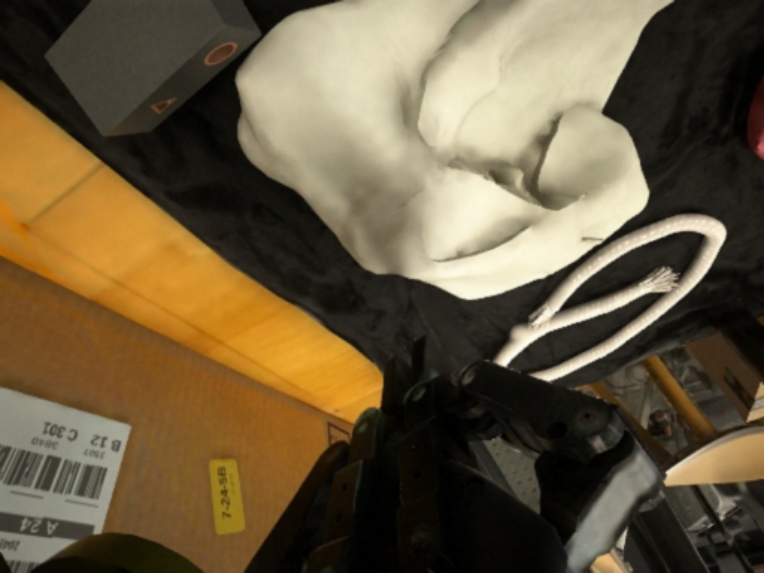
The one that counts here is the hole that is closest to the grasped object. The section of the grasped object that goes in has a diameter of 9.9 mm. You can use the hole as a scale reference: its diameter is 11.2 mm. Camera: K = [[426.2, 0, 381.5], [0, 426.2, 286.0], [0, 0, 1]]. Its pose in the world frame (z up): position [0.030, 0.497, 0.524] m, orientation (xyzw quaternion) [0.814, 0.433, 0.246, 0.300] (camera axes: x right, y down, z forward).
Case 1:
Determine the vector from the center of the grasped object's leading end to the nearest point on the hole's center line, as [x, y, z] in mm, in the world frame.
[-1.2, -2.2, 2.2]

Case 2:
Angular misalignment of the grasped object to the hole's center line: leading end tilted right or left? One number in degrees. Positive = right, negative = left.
+0.5

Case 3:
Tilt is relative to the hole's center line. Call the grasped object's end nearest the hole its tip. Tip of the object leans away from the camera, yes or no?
Yes

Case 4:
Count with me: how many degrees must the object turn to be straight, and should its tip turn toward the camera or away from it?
23.6 degrees, toward the camera.

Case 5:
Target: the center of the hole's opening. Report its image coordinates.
(220, 53)

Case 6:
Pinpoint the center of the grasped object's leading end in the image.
(408, 340)

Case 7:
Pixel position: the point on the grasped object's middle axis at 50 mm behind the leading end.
(467, 436)

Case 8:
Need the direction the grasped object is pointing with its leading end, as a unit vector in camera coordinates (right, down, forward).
[-0.52, -0.84, 0.16]

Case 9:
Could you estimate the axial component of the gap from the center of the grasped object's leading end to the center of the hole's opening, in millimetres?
140.0 mm

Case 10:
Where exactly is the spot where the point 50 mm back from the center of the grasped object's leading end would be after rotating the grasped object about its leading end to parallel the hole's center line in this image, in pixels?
(458, 420)

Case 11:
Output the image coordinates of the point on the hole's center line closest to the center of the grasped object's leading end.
(403, 344)

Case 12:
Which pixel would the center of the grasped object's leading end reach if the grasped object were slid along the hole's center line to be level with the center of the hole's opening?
(228, 51)
